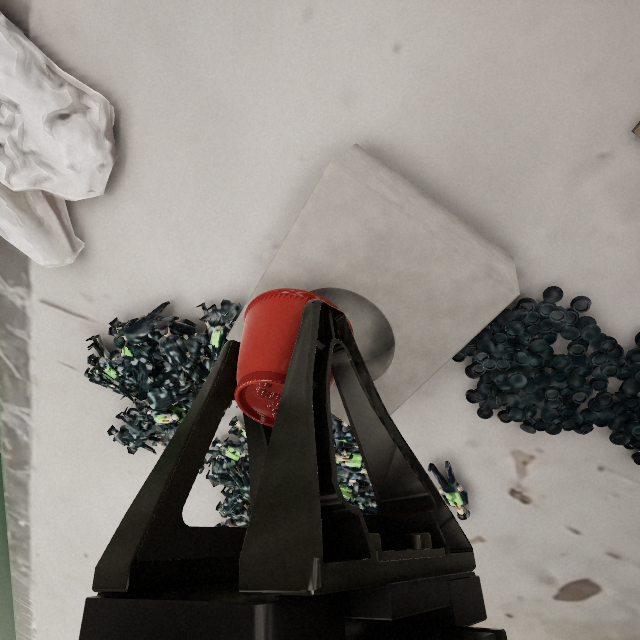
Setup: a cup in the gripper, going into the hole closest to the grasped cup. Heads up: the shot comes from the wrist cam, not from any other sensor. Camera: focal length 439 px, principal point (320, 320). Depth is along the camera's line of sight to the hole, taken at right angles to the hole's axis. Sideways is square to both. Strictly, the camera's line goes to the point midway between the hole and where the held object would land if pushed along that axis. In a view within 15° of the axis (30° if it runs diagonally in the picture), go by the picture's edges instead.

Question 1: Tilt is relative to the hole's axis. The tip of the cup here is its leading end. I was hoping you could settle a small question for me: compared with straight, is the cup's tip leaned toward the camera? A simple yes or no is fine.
Yes
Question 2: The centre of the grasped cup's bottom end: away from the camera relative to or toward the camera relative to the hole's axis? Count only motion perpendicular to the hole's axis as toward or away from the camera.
toward
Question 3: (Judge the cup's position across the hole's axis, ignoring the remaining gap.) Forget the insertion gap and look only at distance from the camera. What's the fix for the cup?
Move it away from the camera.
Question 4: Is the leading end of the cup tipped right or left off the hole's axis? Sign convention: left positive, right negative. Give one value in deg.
12
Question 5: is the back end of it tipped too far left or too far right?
right
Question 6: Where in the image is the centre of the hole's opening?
(337, 340)
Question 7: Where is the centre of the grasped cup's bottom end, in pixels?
(298, 330)
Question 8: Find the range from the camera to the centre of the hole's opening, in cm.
16.3 cm
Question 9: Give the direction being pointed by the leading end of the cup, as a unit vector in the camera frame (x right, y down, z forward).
[0.20, -0.69, 0.69]
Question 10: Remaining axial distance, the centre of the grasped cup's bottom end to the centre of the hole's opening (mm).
11 mm
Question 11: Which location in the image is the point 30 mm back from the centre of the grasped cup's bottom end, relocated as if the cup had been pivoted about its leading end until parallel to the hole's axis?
(262, 380)
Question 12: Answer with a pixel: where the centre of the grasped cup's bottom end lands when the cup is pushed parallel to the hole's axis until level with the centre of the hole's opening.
(309, 315)
